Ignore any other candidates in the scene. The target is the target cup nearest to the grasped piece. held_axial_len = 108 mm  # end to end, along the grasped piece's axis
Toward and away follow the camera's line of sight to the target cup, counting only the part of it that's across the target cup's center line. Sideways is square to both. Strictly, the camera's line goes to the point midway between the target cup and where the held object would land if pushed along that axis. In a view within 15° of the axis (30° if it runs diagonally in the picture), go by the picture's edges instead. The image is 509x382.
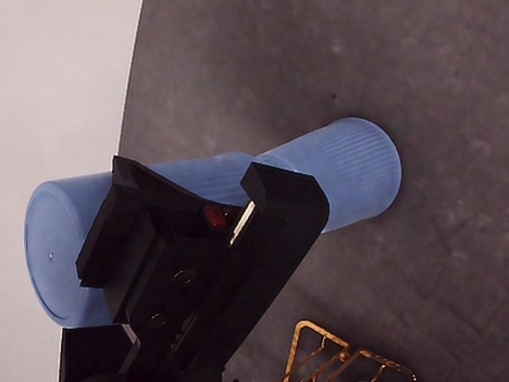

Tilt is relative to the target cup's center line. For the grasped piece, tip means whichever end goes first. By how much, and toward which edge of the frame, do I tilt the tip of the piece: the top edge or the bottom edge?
7° toward the top edge

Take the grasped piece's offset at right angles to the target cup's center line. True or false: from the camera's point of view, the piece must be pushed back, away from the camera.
True

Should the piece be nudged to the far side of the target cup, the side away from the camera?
Yes

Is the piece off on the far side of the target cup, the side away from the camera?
No

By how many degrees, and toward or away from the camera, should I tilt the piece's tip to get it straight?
7 degrees, toward the camera.

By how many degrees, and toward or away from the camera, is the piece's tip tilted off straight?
7 degrees, away from the camera.

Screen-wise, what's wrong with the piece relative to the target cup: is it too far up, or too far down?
It's too far down on the screen.

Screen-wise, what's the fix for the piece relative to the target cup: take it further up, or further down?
Take it further up on the screen.

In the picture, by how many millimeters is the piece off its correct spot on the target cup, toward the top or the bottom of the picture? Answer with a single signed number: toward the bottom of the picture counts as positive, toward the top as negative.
+8 mm
